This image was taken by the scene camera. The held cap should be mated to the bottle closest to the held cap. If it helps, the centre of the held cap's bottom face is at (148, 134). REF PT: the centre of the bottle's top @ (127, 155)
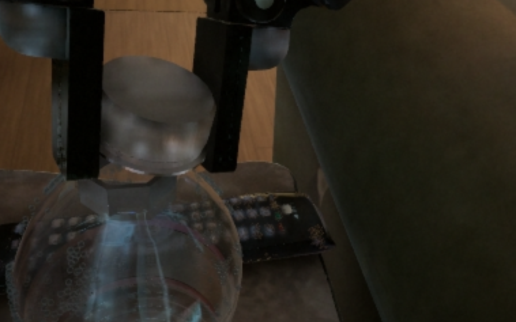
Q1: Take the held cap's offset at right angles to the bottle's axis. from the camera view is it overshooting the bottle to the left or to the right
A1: to the right

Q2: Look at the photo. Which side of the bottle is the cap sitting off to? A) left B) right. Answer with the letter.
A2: B

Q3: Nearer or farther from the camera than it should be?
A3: farther

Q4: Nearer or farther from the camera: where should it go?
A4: nearer

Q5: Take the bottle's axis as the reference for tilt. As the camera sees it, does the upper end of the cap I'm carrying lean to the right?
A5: Yes

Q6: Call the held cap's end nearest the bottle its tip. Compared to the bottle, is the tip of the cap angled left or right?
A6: Left.
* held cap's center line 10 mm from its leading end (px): (158, 102)
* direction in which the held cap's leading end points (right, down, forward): [-0.40, 0.75, 0.53]
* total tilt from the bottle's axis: 15 degrees
